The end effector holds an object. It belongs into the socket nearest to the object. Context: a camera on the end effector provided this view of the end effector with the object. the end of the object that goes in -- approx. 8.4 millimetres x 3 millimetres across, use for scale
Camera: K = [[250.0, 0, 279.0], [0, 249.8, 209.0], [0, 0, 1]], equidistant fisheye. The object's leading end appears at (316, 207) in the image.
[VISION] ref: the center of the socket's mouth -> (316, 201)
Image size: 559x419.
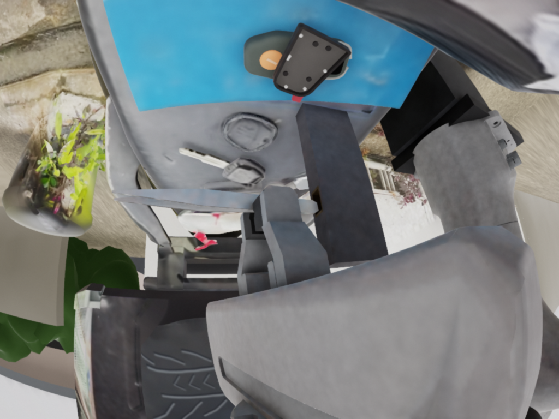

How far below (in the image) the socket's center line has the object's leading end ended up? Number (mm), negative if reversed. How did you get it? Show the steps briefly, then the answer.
Leading end at (316, 207), socket at (316, 201)
Gap along the axis ≈ 2.3 mm
Pushed straight in, it lands at (320, 207)
Its miss has a component of 5.5 px toward the bottom of the picture
Scale that way ≈ 1.68 px/mm
Offset = 5.5 / 1.68 = 3.3 mm
=> +3.3

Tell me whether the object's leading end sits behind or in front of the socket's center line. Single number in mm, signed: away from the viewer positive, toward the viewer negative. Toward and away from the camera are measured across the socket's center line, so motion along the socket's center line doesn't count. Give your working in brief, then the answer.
Leading end at (316, 207), socket at (316, 201)
Gap along the axis ≈ 2.3 mm
Pushed straight in, it lands at (320, 207)
Its miss has a component of 3.8 px toward the viewer
Scale that way ≈ 0.76 px/mm
Offset = 3.8 / 0.76 = 5.0 mm
=> -5.0

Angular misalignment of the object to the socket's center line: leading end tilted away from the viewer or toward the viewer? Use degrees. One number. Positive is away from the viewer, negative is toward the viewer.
+10

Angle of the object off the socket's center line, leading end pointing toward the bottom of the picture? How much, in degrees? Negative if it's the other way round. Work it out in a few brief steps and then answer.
Leading end at (316, 207)
50 mm back along its center line: (233, 202)
If it were straight, that would be at (230, 203)
The difference has a component of 1.8 px toward the top of the picture
At about 1.98 px/mm, that's 1.8 / 1.98 = 0.9 mm
Its back end leans asin(0.9 / 50) = 1° that way, so its leading end points toward the bottom of the picture
=> +1

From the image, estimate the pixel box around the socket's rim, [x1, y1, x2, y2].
[312, 188, 321, 215]

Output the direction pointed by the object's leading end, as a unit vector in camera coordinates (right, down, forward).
[0.88, 0.05, 0.47]

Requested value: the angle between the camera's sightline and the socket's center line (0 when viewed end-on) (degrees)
64°

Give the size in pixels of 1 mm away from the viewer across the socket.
0.7

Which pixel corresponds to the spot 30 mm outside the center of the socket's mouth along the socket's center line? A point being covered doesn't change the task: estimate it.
(269, 199)
